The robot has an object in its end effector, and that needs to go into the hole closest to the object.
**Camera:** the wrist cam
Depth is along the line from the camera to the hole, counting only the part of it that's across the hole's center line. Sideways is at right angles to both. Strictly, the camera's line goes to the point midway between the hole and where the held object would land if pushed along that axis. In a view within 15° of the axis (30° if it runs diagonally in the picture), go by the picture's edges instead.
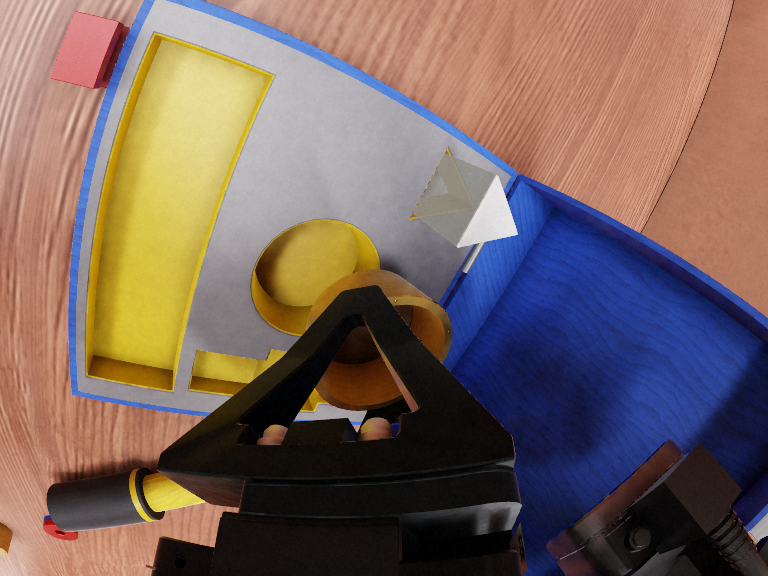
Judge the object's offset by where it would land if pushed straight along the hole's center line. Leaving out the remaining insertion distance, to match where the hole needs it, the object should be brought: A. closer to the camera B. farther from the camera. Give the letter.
A
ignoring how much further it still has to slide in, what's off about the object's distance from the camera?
it's too far
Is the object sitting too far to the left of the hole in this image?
No
